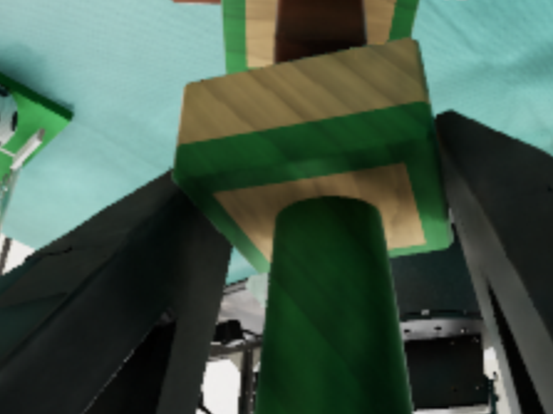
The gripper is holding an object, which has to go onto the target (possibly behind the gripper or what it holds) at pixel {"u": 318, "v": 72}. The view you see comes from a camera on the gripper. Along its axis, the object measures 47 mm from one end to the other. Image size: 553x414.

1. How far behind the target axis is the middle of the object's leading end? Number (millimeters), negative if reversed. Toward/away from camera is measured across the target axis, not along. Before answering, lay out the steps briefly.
Leading end at (324, 124), target at (318, 72)
Gap along the axis ≈ 6.4 mm
Pushed straight on, it lands at (324, 91)
Its miss has a component of 18.9 px away from the viewer
Scale that way ≈ 4.46 px/mm
Offset = 18.9 / 4.46 = 4.2 mm
Answer: 4.2

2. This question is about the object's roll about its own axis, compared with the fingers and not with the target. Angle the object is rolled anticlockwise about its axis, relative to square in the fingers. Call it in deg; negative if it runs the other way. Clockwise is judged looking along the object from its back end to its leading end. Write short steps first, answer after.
Across its leading end, its midline runs from (223, 142) to (431, 104)
Square in the fingers, that would run from (222, 140) to (431, 105)
So it's rolled about 1° anticlockwise
Answer: 1

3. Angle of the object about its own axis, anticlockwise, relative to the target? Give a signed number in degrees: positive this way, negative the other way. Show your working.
Across its leading end, its midline runs from (223, 142) to (431, 104)
Matched to the target, that would run from (216, 122) to (429, 124)
So it's rolled about 18° anticlockwise
Answer: 18

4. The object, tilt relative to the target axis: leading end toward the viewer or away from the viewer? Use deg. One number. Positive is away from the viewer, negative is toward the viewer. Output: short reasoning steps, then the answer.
Leading end at (324, 124)
30 mm back along its center line: (331, 325)
If it were straight, that would be at (321, 322)
The difference has a component of 3.3 px away from the viewer
At about 2.69 px/mm, that's 3.3 / 2.69 = 1.2 mm
Its back end leans asin(1.2 / 30) = 2° that way, so its leading end points toward the viewer
Answer: -2

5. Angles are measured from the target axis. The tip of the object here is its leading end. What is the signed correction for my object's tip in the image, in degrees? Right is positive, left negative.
2°

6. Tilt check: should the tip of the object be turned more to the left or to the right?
right
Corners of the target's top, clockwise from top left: (275, 39), (366, 43), (356, 101), (275, 98)
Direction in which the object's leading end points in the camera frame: [0.02, -0.78, 0.63]
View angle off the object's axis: 55 degrees
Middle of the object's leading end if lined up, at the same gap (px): (318, 105)
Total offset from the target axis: 4.3 mm
